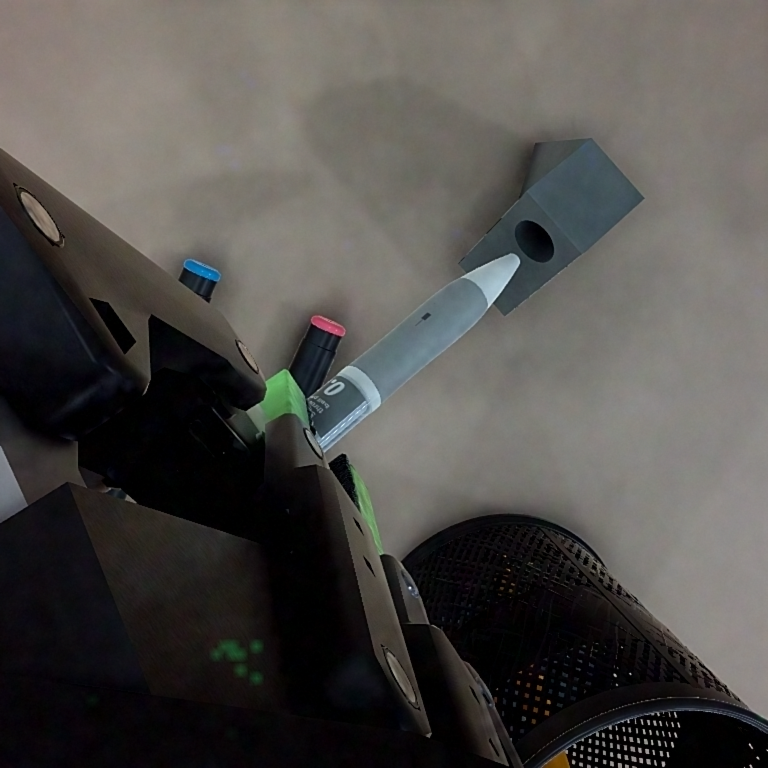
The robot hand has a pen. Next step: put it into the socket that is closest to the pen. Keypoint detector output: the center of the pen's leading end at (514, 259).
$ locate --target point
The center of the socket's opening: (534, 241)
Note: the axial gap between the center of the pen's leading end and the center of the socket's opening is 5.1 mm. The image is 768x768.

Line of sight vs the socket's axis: 52°
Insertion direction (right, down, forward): [0.69, -0.59, 0.42]

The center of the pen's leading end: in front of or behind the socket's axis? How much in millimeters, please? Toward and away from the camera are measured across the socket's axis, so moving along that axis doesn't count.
Behind, 3.0 mm
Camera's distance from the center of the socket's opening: 20.7 cm
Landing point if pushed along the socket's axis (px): (528, 247)
